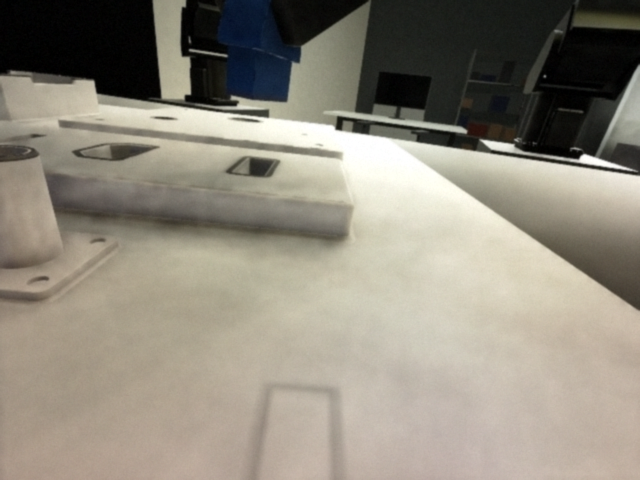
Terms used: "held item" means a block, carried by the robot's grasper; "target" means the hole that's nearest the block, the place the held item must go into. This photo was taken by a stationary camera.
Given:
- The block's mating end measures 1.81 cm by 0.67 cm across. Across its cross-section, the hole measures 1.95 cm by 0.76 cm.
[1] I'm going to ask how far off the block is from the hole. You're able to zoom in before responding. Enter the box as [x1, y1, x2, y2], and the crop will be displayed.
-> [90, 0, 400, 310]
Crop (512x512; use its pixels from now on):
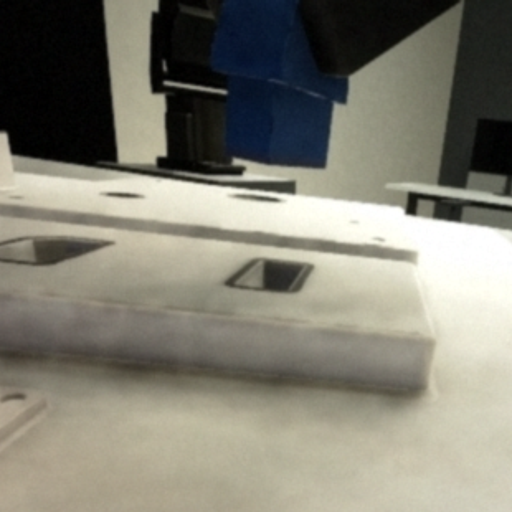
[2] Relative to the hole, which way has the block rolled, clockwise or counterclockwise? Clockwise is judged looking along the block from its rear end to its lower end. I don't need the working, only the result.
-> clockwise
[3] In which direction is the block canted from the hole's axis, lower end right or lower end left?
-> left
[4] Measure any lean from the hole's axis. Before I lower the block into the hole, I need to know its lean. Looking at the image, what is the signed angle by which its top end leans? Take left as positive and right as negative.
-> -4°
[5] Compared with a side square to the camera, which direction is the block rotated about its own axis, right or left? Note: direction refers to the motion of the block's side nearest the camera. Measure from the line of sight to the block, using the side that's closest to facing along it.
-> left
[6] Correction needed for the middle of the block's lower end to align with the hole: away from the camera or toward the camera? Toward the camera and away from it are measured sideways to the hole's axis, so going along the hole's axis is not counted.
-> away
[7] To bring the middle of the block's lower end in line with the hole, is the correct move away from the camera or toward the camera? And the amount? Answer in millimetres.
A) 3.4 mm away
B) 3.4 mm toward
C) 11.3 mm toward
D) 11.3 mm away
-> A
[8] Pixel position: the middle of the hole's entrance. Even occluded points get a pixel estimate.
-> (273, 273)
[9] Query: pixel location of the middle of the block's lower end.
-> (279, 163)
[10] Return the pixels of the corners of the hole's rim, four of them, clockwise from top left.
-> (235, 284), (263, 260), (304, 264), (287, 290)
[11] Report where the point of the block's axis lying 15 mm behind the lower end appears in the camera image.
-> (290, 41)
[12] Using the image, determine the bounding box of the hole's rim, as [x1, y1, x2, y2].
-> [235, 260, 304, 290]
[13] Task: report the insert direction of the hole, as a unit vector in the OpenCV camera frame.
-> [-0.11, 0.90, 0.42]
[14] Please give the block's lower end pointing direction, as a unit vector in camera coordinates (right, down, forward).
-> [-0.17, 0.89, 0.42]
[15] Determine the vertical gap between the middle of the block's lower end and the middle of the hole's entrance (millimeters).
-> 16.8 mm
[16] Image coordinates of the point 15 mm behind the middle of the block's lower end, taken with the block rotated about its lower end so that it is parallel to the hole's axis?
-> (283, 40)
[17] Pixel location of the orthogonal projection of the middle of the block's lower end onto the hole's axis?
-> (276, 161)
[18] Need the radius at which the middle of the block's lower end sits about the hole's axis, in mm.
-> 3.4 mm
